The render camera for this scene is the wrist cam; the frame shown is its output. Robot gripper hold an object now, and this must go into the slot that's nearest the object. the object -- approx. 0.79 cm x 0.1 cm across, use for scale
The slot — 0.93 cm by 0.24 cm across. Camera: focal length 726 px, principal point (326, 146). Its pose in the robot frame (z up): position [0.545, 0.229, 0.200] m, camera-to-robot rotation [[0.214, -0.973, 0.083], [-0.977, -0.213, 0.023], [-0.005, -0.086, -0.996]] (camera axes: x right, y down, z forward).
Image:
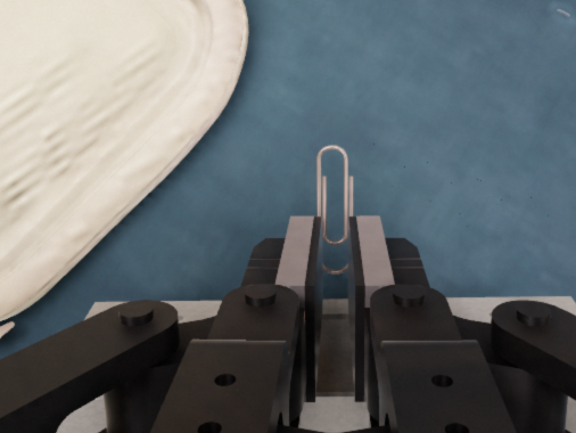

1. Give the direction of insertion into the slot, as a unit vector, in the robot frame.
[-0.91, -0.21, -0.37]
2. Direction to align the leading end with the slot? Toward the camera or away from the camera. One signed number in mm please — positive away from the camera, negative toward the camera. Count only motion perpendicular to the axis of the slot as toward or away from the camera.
-2
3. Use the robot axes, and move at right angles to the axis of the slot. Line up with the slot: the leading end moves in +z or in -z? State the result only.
+z
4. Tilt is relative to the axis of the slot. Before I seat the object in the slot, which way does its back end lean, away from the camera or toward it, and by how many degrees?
Away from the camera, by 8 degrees.
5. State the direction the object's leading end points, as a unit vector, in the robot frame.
[-0.95, -0.21, -0.22]
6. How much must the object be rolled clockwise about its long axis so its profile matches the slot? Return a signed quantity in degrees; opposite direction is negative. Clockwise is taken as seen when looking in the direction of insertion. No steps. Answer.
-1
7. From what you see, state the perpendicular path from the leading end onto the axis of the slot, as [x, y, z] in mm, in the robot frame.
[-1.0, 1.5, 1.5]
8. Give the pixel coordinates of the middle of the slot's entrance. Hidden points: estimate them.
(328, 316)
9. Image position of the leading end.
(335, 274)
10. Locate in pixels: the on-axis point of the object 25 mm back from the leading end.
(334, 161)
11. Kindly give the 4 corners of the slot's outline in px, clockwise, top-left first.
(307, 314), (349, 313), (349, 319), (306, 319)
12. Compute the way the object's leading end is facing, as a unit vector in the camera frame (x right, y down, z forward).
[0.01, 0.99, 0.14]
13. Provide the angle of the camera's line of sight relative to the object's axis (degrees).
72 deg
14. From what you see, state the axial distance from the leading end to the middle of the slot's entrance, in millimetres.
9 mm
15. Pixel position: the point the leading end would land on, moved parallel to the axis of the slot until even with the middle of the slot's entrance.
(335, 313)
